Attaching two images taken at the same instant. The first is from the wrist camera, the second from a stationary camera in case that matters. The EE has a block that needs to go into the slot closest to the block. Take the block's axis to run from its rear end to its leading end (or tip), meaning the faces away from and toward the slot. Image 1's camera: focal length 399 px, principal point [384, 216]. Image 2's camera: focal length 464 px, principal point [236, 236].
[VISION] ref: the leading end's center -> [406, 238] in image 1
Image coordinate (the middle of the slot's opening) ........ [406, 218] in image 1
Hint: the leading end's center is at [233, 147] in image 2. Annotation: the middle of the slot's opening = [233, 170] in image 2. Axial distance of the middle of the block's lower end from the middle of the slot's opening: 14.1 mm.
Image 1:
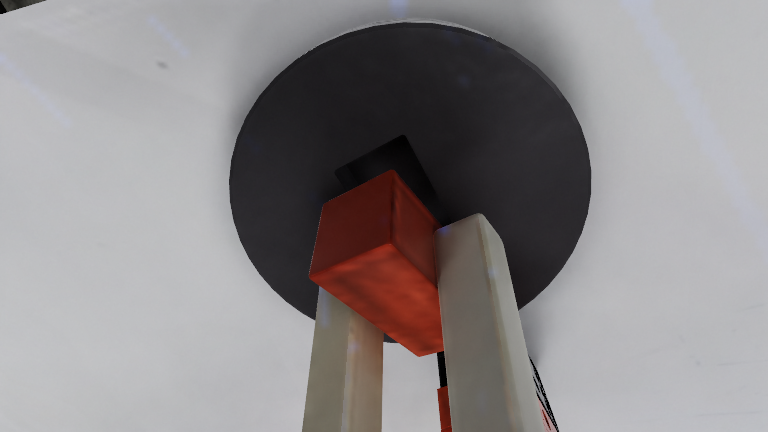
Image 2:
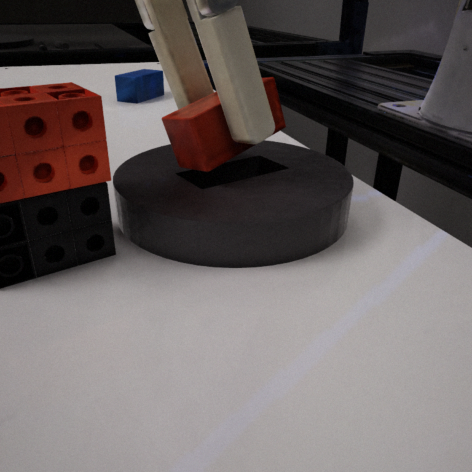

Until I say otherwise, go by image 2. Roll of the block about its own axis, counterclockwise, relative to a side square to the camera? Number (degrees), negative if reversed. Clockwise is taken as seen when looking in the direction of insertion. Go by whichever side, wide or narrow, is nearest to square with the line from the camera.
+35
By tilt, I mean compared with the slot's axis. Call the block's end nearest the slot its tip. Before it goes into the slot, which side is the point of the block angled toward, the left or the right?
It's angled toward the right.
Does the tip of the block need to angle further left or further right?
Further left
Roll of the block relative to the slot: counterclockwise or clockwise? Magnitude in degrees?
5° counterclockwise
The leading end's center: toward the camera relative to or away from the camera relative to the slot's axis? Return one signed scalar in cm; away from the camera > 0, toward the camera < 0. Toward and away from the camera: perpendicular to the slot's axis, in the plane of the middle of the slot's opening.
+0.03
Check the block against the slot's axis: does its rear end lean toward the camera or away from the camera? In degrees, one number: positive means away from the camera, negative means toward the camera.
-1
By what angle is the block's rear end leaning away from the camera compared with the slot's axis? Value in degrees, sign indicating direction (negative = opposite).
-1
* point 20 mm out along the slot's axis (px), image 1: [408, 248]
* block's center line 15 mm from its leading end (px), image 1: [406, 273]
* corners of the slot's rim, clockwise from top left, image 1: [332, 170], [404, 133], [473, 261], [409, 287]
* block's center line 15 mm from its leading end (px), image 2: [225, 121]
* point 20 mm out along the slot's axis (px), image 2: [233, 136]
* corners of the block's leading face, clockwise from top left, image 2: [178, 167], [255, 125], [287, 127], [207, 173]
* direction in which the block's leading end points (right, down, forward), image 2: [0.28, 0.84, 0.47]
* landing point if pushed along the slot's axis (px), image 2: [233, 170]
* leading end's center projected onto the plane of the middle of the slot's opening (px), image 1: [406, 219]
